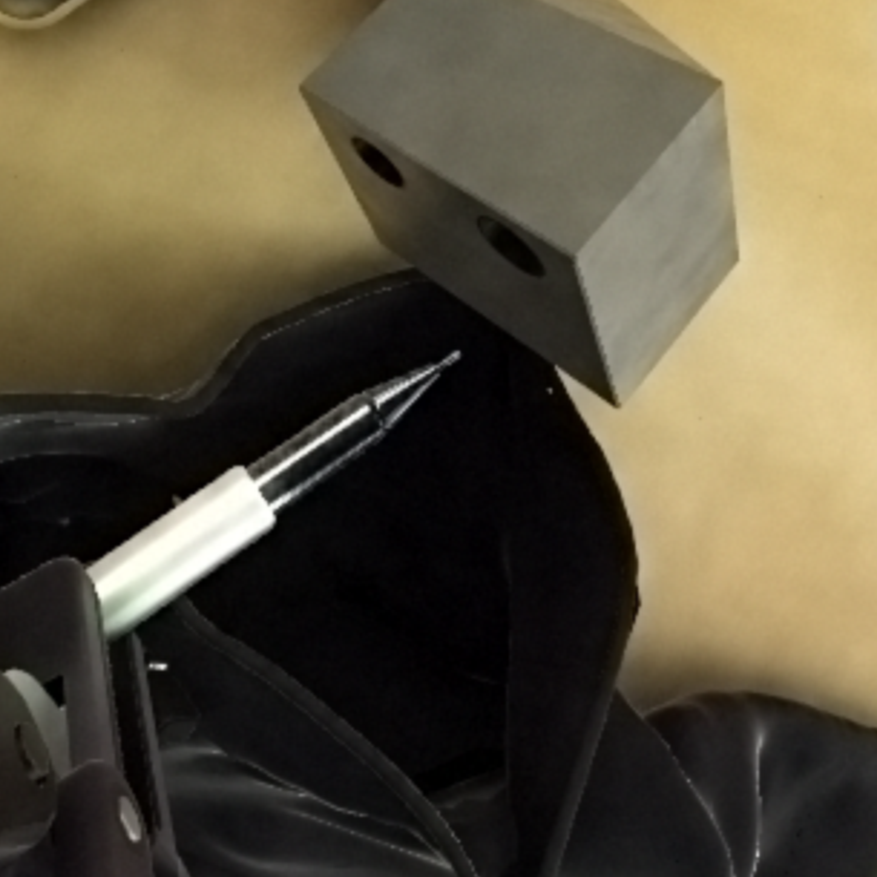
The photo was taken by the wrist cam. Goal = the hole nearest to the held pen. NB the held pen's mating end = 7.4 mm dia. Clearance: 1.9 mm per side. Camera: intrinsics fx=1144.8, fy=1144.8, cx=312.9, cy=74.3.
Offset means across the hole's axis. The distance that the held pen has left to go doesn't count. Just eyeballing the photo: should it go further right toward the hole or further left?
It should go further left.
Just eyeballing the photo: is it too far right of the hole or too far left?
It's too far right.
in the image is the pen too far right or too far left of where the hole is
too far right
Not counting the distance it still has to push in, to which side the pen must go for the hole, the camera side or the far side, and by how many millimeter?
To the camera side, 5.6 mm.
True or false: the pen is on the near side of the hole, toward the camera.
False
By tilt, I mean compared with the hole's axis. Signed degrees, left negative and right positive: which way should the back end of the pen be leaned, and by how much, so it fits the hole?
+13°
